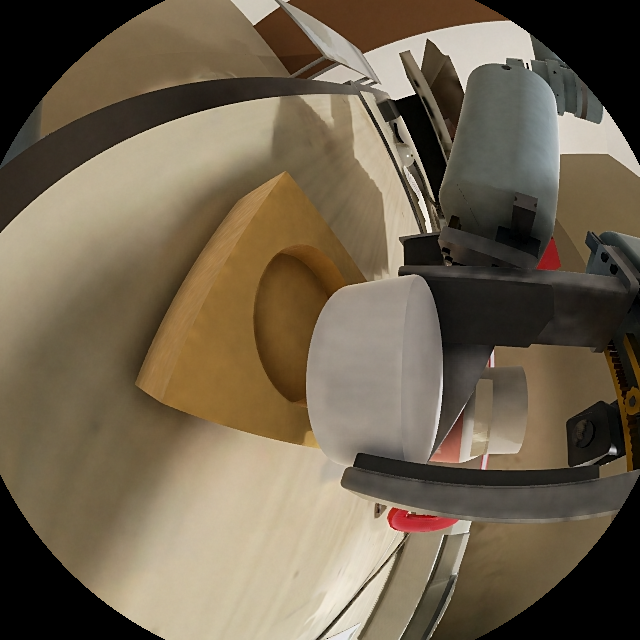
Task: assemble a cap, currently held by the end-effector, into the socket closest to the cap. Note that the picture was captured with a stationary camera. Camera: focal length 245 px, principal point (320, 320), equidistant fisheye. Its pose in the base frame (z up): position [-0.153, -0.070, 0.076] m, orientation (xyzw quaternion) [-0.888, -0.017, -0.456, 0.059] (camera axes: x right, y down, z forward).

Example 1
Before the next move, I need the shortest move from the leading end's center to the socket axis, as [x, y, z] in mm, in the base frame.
[1.1, 16.3, 0.0]

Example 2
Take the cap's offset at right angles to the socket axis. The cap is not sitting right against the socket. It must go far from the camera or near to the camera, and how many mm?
Far from the camera, by 1.2 mm.

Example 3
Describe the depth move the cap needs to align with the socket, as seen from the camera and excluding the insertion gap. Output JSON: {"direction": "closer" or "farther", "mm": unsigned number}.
{"direction": "farther", "mm": 1.2}

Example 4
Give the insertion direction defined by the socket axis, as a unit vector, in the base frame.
[0.00, 0.00, -1.00]

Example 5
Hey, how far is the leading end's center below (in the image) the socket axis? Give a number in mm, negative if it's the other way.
16.3

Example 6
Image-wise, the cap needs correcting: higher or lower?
Higher

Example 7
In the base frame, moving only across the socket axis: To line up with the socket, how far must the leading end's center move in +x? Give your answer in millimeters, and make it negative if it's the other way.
1.1

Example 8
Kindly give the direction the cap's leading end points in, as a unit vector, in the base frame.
[0.01, 0.00, -1.00]

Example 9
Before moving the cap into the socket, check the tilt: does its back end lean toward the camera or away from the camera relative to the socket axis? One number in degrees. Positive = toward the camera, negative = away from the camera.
0
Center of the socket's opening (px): (318, 324)
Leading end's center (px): (363, 375)
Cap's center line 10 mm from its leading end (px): (395, 376)
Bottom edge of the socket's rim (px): (320, 406)
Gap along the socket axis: 16.6 mm
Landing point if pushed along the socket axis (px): (317, 374)
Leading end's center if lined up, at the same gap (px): (363, 320)
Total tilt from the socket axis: 0°
